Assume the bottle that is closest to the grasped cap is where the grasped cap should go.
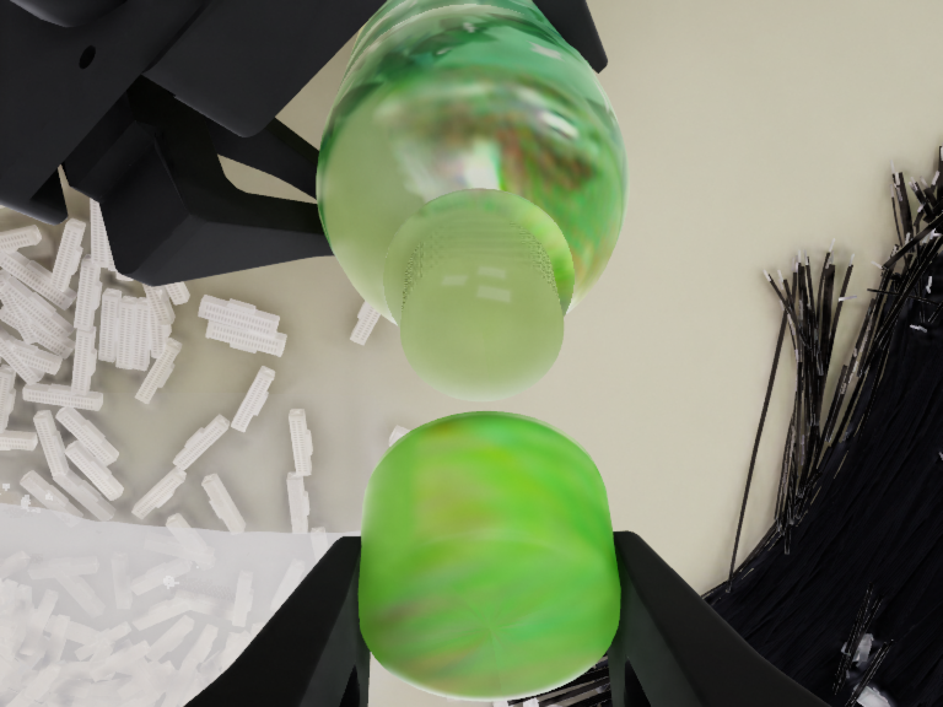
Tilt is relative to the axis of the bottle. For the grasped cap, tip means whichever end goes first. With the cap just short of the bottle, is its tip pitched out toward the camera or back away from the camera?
Out toward the camera
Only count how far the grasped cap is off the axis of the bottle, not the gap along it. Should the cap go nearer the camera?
Yes
